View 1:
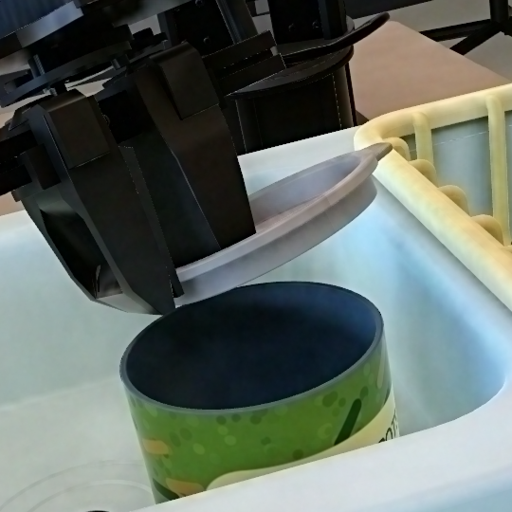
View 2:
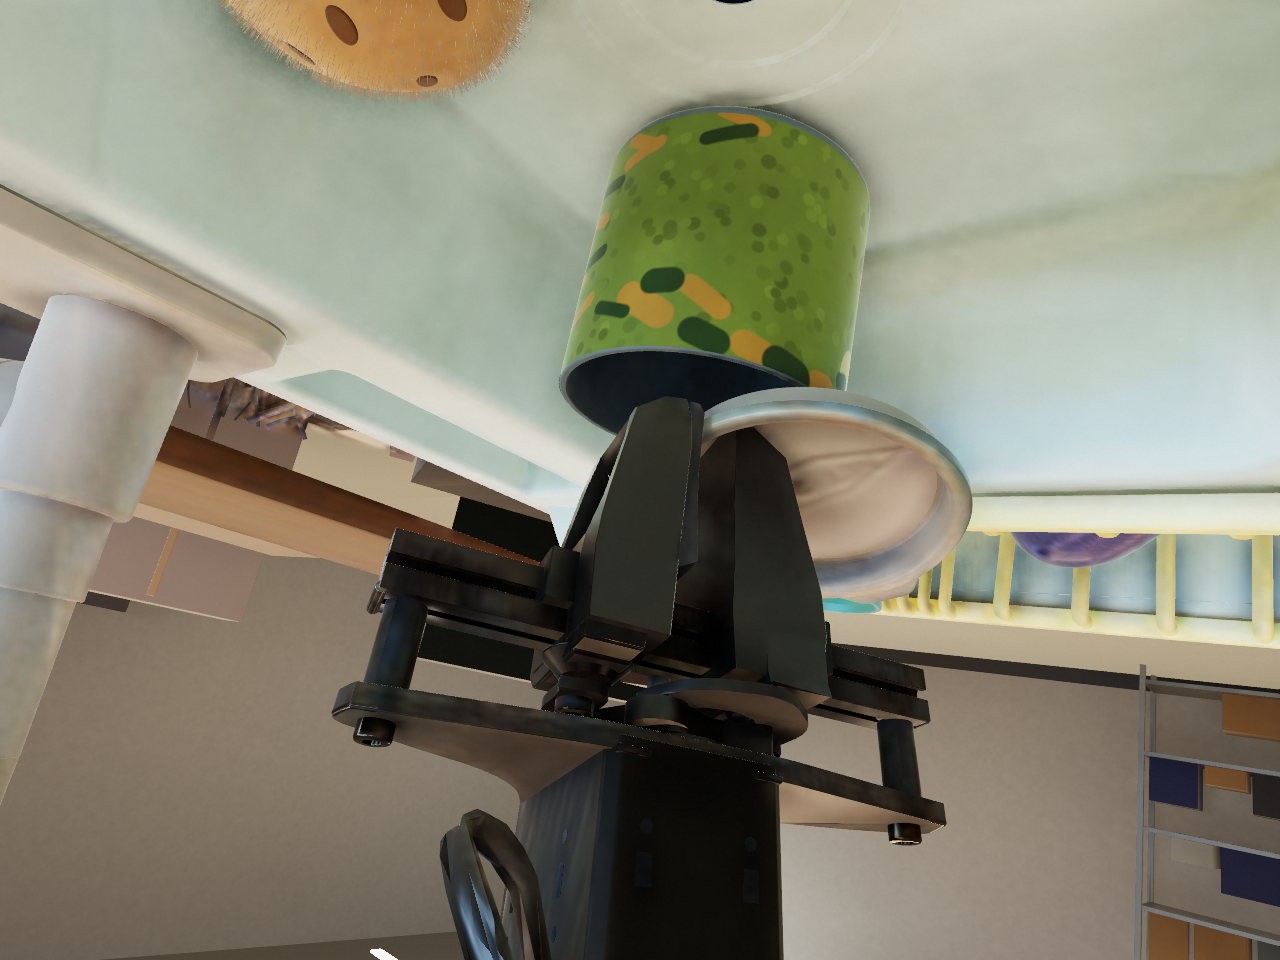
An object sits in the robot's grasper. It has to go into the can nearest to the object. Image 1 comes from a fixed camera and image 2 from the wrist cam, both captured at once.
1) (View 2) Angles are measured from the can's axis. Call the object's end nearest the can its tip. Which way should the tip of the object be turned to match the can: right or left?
Right
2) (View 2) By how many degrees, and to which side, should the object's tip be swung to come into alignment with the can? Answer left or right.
3 degrees, right
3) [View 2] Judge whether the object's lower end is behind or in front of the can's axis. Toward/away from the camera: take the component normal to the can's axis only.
In front
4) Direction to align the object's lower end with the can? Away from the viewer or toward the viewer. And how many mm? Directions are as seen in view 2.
2.3 mm away
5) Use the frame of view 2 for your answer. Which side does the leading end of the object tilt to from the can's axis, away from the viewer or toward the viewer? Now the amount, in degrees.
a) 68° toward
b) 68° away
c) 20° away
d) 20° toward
c
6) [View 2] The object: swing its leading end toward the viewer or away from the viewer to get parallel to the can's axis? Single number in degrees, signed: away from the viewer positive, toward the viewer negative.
-20
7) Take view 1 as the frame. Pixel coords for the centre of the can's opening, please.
[249, 340]
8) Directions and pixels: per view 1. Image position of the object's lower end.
[270, 245]
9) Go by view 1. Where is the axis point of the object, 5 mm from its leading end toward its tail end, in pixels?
[261, 228]
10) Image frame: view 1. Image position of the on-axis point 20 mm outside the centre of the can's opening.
[234, 263]
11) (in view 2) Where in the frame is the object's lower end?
[804, 483]
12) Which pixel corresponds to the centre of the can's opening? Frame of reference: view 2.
[696, 414]
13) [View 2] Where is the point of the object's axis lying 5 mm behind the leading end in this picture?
[804, 502]
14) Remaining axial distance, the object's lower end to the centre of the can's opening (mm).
12.6 mm
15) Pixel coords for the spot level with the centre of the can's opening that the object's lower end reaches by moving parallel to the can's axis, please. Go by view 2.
[812, 428]
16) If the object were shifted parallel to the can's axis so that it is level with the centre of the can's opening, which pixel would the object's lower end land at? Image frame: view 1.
[278, 290]
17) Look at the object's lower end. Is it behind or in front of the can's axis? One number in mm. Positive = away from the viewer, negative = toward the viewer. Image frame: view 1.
23.9
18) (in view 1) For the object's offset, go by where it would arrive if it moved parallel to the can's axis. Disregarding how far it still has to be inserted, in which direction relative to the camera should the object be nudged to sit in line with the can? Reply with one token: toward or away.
toward
